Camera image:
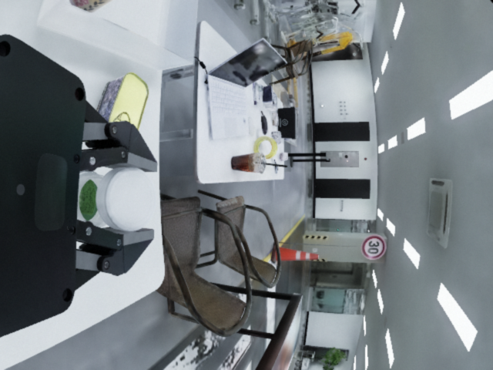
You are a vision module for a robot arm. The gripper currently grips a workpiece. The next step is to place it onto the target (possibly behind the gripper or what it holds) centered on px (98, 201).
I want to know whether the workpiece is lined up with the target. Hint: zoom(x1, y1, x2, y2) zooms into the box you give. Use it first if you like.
zoom(70, 150, 170, 250)
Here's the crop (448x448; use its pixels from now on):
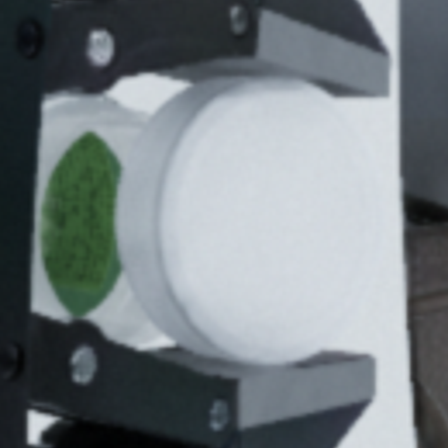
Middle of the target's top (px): [127, 229]
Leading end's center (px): [235, 218]
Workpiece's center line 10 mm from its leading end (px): [274, 220]
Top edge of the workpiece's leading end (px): [247, 78]
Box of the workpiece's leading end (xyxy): [115, 77, 342, 359]
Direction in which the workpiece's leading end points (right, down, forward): [-0.87, 0.00, 0.49]
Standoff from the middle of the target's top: 17.7 mm
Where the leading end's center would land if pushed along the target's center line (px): [162, 212]
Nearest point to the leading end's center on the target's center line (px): [199, 236]

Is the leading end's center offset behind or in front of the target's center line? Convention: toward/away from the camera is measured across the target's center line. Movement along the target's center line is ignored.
Behind

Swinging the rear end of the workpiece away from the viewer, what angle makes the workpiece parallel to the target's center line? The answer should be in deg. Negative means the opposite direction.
8

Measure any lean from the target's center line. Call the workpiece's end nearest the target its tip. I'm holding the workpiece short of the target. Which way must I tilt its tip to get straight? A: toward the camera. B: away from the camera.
A

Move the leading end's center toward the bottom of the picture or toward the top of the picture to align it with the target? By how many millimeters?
Down, 2.8 mm
